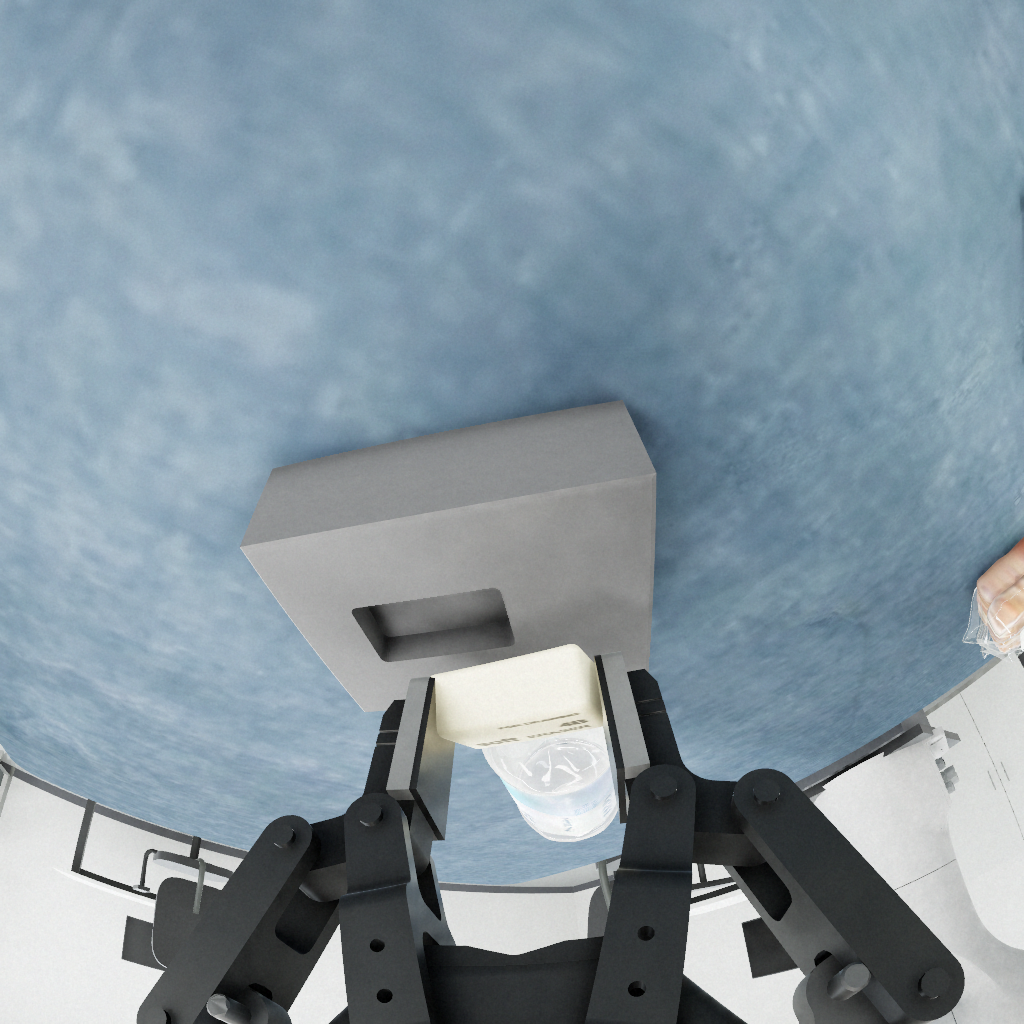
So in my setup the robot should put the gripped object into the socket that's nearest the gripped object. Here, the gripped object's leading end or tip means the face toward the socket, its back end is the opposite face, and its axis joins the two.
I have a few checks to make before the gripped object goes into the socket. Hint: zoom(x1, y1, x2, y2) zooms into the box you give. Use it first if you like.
zoom(270, 370, 770, 870)
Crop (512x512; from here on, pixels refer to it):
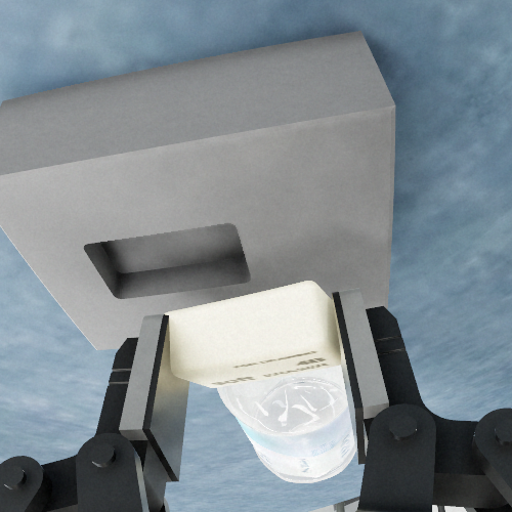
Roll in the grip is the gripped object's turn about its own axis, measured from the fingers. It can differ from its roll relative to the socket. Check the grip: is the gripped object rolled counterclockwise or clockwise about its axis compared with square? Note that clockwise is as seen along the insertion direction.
counterclockwise
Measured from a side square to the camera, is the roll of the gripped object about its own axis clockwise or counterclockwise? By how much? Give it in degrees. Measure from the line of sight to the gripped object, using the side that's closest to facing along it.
21° counterclockwise
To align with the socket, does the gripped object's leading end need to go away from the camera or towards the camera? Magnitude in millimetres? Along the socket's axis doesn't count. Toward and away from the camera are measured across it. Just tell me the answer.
2.9 mm away
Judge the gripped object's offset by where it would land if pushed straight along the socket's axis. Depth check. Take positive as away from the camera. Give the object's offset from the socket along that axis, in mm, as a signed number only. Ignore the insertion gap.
-2.9
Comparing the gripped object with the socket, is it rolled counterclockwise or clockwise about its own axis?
counterclockwise
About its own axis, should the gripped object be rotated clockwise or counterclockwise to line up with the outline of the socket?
clockwise
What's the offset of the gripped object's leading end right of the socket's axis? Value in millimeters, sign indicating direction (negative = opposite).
21.5
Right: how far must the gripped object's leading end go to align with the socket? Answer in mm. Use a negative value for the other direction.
-21.5
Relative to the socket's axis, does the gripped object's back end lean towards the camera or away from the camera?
away
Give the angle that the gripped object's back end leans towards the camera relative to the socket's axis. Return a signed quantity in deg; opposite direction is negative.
-12
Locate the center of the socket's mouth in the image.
(169, 265)
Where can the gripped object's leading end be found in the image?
(253, 310)
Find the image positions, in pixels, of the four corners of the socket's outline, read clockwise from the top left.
(80, 244), (234, 221), (252, 281), (116, 299)
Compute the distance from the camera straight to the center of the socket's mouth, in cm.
15.1 cm
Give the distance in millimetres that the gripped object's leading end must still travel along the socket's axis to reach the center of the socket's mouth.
16.9 mm
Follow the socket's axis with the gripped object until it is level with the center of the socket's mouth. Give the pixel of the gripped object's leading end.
(248, 257)
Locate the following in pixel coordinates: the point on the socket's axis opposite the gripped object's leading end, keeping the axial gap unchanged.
(168, 318)
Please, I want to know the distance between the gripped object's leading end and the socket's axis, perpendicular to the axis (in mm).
21.7
